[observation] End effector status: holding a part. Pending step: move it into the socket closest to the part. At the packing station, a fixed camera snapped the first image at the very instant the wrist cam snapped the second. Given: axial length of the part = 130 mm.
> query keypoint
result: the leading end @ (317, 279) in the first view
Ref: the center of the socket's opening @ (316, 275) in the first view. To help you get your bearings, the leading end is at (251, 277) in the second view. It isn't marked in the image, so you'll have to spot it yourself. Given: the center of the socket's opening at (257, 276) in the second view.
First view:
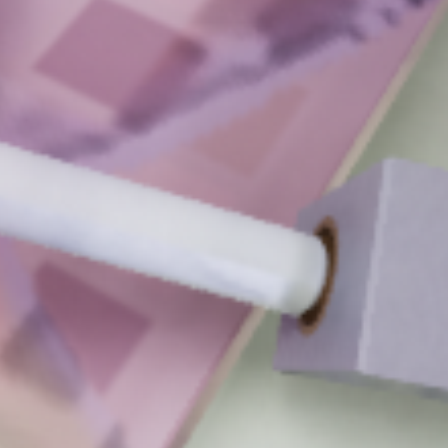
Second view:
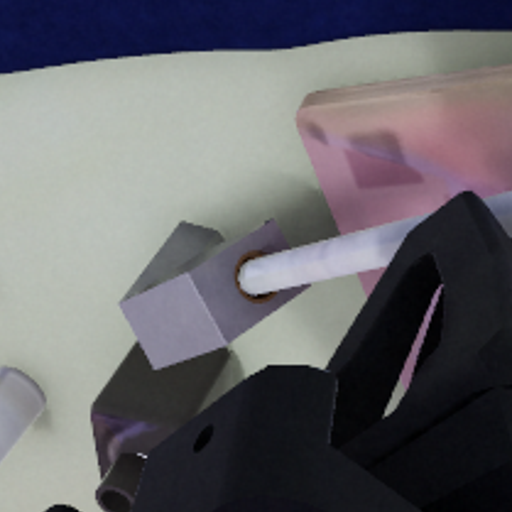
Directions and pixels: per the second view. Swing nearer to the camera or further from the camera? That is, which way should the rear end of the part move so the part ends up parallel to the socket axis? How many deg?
further, 1°
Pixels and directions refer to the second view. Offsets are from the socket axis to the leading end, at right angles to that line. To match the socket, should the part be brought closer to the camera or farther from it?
Farther
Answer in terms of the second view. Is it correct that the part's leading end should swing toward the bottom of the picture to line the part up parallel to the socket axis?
yes
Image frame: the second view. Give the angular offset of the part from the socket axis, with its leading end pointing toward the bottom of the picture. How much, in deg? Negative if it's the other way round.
-4
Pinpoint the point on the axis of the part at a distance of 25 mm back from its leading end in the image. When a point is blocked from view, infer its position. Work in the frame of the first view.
(44, 200)
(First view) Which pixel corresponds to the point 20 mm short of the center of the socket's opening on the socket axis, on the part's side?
(101, 232)
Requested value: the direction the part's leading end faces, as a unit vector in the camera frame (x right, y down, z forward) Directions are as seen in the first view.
[0.94, 0.28, 0.20]
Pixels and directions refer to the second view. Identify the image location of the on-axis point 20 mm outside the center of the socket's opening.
(307, 256)
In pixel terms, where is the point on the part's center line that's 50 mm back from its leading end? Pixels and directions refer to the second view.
(389, 244)
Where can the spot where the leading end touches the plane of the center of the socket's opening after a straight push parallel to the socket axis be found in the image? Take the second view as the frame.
(250, 278)
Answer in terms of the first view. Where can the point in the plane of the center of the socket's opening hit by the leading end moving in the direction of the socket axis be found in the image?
(321, 280)
